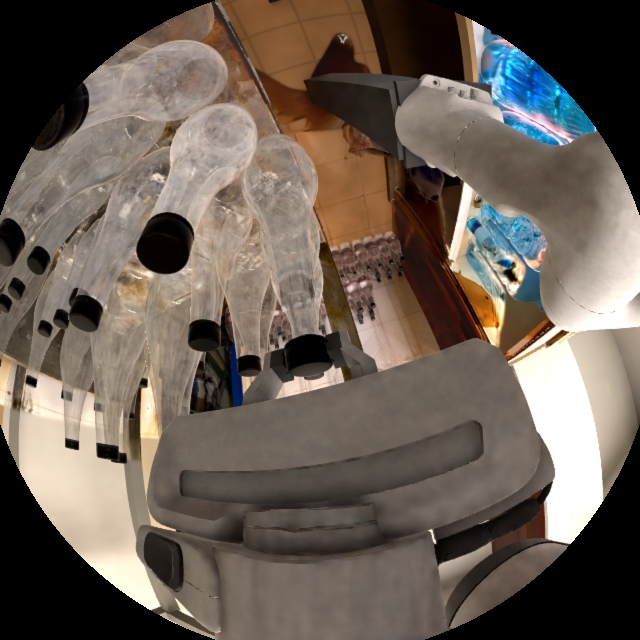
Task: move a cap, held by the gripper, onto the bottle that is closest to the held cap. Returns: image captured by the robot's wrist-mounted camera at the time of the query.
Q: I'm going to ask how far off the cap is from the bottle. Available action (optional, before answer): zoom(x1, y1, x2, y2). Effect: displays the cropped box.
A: zoom(220, 260, 360, 400)
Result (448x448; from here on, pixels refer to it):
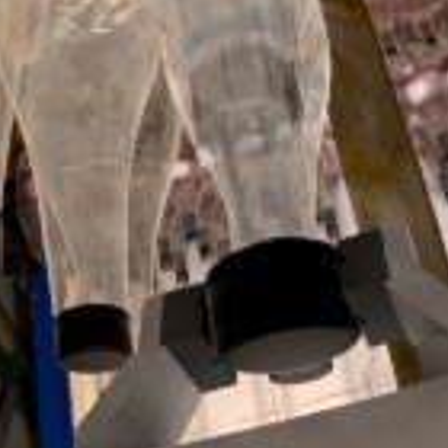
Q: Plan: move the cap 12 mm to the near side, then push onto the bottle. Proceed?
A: Yes. It's already straight, so go ahead.
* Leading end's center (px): (275, 272)
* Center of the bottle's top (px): (249, 129)
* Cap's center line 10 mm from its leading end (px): (283, 316)
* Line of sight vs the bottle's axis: 55 degrees
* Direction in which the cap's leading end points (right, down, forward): [-0.19, -0.85, 0.50]
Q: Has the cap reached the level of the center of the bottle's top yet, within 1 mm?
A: No
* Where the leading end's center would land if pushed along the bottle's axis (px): (255, 159)
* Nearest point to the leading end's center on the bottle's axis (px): (270, 247)
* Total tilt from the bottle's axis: 0 degrees
